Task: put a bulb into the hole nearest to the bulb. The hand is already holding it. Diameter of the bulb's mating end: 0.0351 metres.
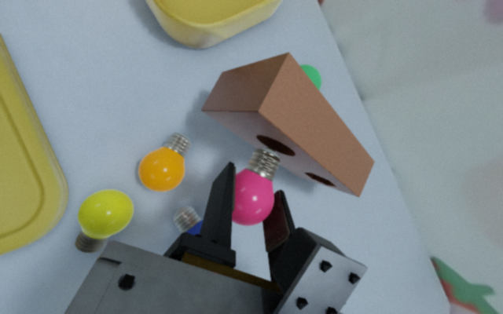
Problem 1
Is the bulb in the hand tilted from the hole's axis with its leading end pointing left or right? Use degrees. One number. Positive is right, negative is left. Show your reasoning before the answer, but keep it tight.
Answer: Leading end at (271, 148)
50 mm back along its center line: (245, 202)
If it were straight, that would be at (244, 202)
The difference has a component of 0.8 px right
At about 1.23 px/mm, that's 0.8 / 1.23 = 0.7 mm
Its rear end leans asin(0.7 / 50) = 1° that way, so its leading end points left
=> -1

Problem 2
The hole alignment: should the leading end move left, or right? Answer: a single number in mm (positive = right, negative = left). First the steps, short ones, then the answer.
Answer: Leading end at (271, 148), hole at (275, 145)
Gap along the axis ≈ 4.2 mm
Pushed straight in, it lands at (273, 144)
Its miss has a component of 2.5 px left
Scale that way ≈ 1.18 px/mm
Offset = 2.5 / 1.18 = 2.1 mm
=> +2.1

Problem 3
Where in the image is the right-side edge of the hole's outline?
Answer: (295, 155)

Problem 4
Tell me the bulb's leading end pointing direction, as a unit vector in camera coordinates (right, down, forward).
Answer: [0.44, -0.89, 0.11]

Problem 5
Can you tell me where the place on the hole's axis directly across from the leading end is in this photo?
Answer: (273, 150)

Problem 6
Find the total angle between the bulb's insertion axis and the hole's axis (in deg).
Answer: 1
